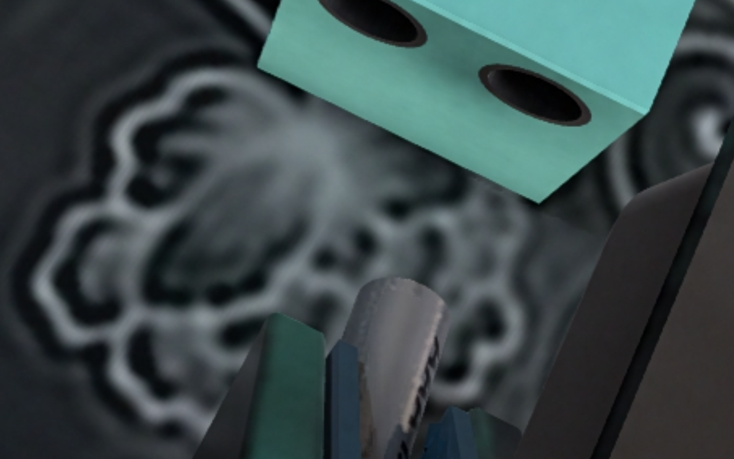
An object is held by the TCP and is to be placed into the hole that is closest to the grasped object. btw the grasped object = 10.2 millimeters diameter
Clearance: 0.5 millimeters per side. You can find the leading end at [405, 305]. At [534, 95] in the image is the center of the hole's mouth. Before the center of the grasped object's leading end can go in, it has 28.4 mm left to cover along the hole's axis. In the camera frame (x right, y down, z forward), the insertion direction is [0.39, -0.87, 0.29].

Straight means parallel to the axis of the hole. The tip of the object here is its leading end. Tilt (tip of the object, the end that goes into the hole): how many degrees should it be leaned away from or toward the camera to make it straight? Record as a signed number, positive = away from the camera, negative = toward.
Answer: -26.4°
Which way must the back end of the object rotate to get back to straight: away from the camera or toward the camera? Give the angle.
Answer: Away from the camera, 26.4°
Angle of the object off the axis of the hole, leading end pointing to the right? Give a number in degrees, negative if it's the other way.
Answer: -4.6
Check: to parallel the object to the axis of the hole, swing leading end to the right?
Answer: yes
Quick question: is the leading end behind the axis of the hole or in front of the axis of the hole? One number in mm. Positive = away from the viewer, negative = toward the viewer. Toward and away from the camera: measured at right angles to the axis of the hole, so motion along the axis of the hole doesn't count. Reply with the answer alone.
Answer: -2.5
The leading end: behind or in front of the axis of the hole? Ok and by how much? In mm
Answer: in front, 2.5 mm
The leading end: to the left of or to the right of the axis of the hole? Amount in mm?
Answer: left, 3.7 mm
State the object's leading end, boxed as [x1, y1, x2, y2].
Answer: [358, 272, 452, 338]
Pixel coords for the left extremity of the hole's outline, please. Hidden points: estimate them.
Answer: [488, 75]
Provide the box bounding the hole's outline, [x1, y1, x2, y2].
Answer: [488, 69, 581, 121]
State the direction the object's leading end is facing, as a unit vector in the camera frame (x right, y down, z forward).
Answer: [0.22, -0.69, 0.69]
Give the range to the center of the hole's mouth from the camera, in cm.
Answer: 20.2 cm
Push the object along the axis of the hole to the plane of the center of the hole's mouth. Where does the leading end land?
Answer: [507, 75]
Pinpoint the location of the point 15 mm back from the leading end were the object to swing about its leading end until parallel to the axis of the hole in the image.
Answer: [347, 436]
